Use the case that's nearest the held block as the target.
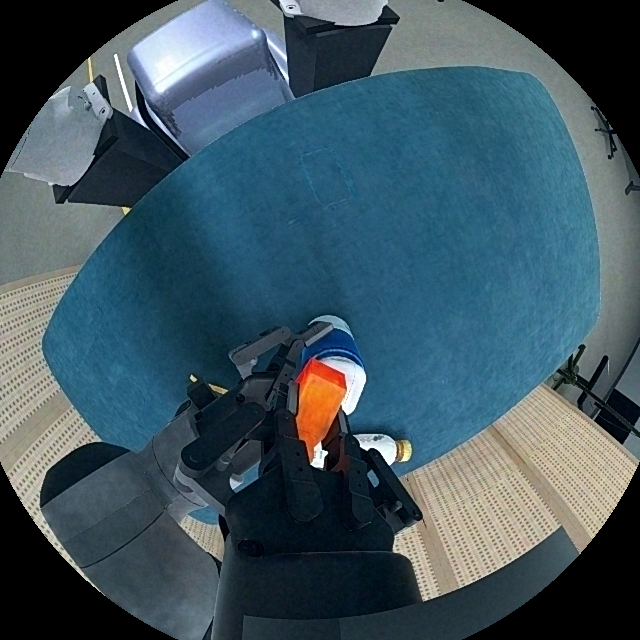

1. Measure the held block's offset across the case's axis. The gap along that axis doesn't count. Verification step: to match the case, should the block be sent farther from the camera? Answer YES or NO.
YES
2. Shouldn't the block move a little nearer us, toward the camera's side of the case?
No
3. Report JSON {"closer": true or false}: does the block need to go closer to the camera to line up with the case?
{"closer": false}
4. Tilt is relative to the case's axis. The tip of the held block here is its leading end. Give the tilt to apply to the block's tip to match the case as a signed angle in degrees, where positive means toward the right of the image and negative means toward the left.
-4°
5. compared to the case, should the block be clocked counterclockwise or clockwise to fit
counterclockwise
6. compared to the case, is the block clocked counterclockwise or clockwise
clockwise
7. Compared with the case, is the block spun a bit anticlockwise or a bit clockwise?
clockwise
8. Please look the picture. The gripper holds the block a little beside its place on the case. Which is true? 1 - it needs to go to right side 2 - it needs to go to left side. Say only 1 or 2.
1
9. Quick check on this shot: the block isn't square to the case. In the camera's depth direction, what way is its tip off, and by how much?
Toward the camera, 5°
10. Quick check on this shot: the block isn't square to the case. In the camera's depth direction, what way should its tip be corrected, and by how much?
Away from the camera, 5°
